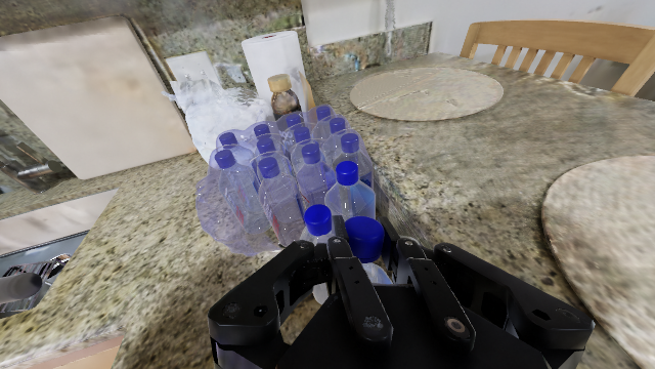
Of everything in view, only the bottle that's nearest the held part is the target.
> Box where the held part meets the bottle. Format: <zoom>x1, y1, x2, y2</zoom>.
<zoom>310, 210, 420, 320</zoom>
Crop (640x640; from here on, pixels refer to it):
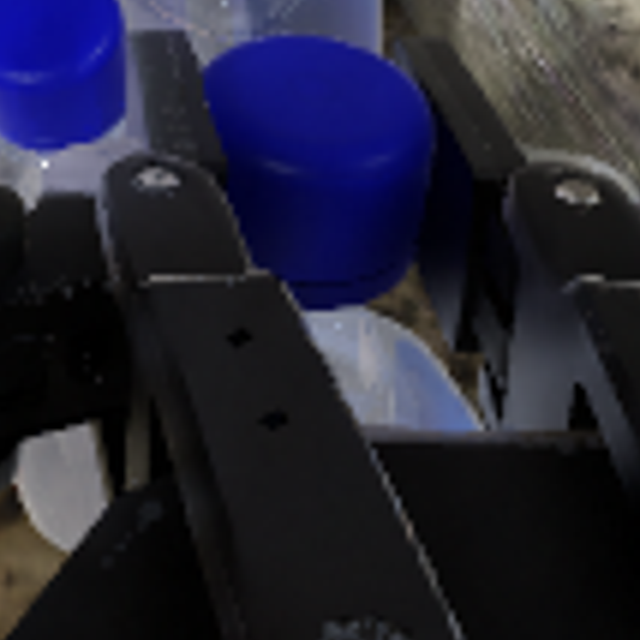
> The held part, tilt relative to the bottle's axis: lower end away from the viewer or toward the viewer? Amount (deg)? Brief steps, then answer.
Lower end at [296, 225]
20 mm back along its center line: [312, 92]
If it were straight, that would be at [290, 129]
The difference has a component of 42.7 px away from the viewer
At about 7.08 px/mm, that's 42.7 / 7.08 = 6.0 mm
Its top leans asin(6.0 / 20) = 17° that way, so its lower end points toward the viewer
Answer: 17° toward
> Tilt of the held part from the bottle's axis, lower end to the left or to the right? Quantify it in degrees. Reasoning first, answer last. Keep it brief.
Lower end at [296, 225]
20 mm back along its center line: [312, 92]
If it were straight, that would be at [290, 129]
The difference has a component of 25.6 px to the right
At about 8.69 px/mm, that's 25.6 / 8.69 = 2.9 mm
Its top leans asin(2.9 / 20) = 8° that way, so its lower end points to the left
Answer: 8° left
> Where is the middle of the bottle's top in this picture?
[300, 358]
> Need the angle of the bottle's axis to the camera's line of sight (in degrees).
26
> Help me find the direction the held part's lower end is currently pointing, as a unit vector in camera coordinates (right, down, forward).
[-0.03, 0.91, 0.41]
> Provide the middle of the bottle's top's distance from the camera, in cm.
18.9 cm
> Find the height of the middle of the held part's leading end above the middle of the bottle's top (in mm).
27.9
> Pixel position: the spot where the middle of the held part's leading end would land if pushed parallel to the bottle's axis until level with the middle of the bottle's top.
[303, 335]
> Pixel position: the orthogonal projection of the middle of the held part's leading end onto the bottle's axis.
[293, 249]
